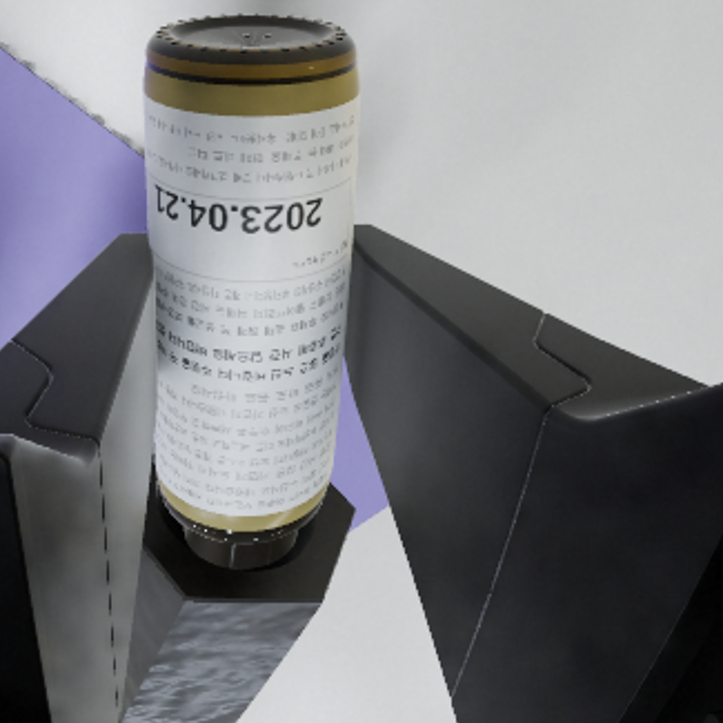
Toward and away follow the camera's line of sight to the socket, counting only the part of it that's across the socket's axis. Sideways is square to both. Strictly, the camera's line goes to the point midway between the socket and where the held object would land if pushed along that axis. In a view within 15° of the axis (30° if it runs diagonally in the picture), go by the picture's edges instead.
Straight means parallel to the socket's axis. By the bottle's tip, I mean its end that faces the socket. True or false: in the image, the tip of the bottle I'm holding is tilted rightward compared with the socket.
True

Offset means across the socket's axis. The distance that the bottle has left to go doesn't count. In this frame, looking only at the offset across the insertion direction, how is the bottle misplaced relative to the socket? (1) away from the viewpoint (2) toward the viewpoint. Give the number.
2

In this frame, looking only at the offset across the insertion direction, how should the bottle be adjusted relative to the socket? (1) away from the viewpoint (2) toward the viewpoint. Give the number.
1

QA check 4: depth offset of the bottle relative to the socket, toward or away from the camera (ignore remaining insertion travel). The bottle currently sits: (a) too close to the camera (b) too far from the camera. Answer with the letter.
a

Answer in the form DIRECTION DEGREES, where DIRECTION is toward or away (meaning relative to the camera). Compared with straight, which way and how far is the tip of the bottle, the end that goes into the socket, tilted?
toward 2

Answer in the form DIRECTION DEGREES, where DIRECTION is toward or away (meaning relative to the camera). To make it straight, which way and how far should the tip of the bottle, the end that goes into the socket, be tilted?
away 2

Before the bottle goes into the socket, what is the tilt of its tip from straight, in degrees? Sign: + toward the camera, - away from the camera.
+2°
